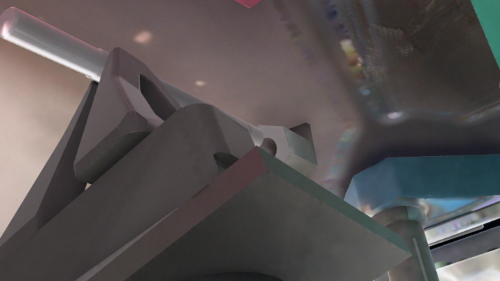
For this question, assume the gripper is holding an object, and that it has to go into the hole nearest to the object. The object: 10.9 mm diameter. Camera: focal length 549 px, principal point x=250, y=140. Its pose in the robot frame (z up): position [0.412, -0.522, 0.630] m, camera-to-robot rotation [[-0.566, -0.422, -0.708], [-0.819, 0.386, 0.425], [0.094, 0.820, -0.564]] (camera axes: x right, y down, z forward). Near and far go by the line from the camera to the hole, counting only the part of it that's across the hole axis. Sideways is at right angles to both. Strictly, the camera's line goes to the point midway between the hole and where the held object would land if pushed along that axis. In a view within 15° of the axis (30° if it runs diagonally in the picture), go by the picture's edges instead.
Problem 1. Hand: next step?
Shift the object 0.003 m down in the image and 0.008 m away from the camera. Then guide it straight in.
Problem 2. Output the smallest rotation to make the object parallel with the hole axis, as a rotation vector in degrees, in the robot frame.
[0, 0, 0]
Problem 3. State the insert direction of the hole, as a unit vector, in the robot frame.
[-0.98, 0.00, -0.20]
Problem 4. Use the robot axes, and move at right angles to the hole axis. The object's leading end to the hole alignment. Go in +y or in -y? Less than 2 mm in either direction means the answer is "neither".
+y
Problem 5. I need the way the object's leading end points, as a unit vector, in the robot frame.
[-0.98, 0.01, -0.21]
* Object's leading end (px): x=254, y=138
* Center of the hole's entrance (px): x=265, y=150
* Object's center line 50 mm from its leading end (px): x=192, y=109
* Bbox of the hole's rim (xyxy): [253, 137, 276, 163]
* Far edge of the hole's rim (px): x=255, y=145
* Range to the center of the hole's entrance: 29.5 cm
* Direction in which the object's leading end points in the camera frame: [0.53, 0.24, 0.81]
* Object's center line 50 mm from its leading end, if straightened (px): x=191, y=109
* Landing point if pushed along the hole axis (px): x=278, y=150
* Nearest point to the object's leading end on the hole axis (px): x=241, y=139
